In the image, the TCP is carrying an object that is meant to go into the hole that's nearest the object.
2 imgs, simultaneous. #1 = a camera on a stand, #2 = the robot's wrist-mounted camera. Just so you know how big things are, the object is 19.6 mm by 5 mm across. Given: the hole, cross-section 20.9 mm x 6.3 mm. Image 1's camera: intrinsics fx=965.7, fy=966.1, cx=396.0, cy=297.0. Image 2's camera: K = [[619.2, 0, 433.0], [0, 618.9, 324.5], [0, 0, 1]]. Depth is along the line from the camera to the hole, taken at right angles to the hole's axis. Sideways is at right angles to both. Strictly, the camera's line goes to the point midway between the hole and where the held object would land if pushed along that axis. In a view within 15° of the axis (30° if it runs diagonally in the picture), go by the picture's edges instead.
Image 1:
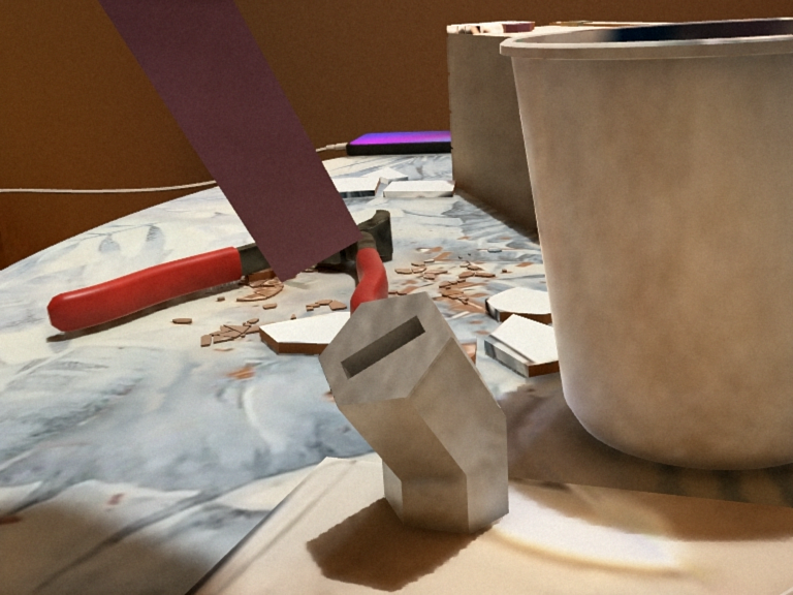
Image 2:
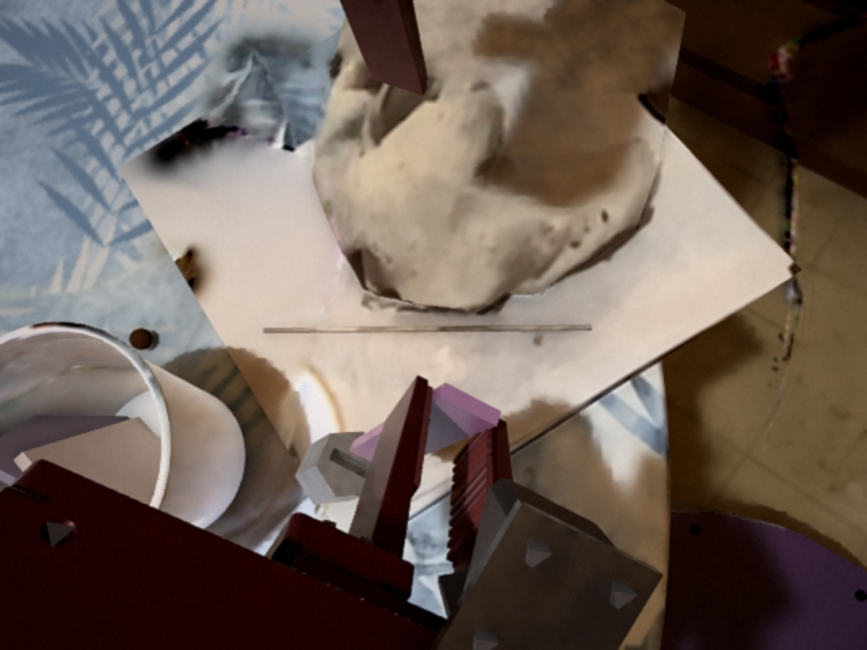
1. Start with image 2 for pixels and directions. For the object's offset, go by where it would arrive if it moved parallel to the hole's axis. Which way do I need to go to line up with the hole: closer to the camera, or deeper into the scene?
Deeper into the scene.

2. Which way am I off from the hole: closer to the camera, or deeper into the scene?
Closer to the camera.

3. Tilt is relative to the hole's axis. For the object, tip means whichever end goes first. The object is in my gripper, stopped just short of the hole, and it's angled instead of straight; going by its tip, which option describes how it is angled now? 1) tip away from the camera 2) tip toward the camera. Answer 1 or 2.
1

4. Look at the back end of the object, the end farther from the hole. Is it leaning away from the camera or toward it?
Toward it

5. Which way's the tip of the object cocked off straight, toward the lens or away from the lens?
Away
